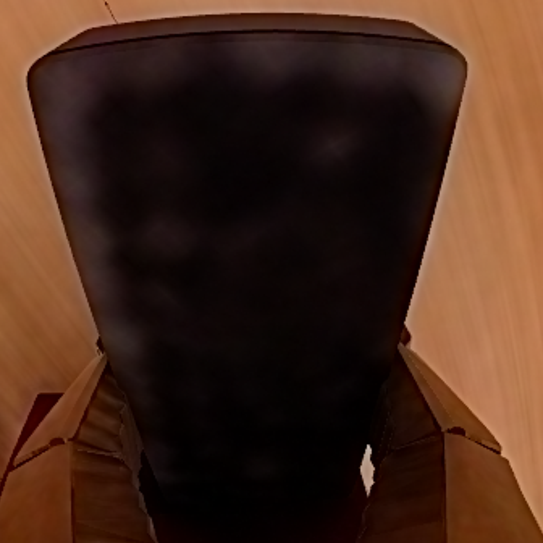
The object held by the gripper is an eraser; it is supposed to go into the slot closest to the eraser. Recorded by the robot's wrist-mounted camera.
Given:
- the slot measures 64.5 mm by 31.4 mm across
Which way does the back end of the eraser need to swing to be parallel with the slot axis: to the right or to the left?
right
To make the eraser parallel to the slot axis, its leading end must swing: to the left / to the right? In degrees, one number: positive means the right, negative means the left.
-4
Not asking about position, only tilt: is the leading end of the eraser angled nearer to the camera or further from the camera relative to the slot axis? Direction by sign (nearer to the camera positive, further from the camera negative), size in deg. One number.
-12
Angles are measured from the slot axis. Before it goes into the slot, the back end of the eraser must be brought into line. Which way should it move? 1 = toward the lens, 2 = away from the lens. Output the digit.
2
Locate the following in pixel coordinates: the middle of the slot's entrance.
(152, 477)
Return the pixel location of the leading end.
(257, 468)
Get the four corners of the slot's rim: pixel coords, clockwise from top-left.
(70, 444), (247, 444), (251, 512), (50, 511)
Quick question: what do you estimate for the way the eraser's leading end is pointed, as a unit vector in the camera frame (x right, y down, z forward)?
[-0.04, 0.65, 0.76]
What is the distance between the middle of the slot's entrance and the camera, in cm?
17.1 cm
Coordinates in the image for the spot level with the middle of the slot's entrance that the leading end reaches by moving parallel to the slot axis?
(257, 477)
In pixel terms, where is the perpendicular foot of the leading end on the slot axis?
(150, 467)
